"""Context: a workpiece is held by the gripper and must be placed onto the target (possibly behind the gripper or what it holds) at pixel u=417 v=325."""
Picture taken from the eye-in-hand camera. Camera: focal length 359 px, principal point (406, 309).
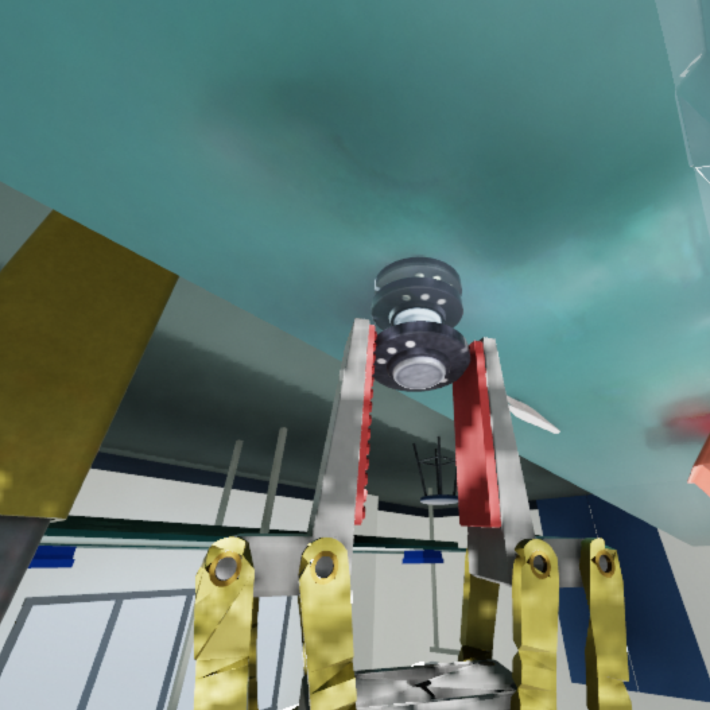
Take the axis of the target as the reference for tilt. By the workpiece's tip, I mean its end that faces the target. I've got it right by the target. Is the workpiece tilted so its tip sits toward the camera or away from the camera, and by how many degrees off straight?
Tip away from the camera, 8°
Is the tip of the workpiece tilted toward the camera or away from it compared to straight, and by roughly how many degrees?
Away from the camera, 8°
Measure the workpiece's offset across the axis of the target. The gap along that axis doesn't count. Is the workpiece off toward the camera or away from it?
toward
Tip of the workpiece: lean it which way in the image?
Right
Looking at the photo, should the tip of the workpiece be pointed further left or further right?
It should be pointed further right.
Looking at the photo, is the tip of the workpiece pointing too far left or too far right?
It's pointing too far left.
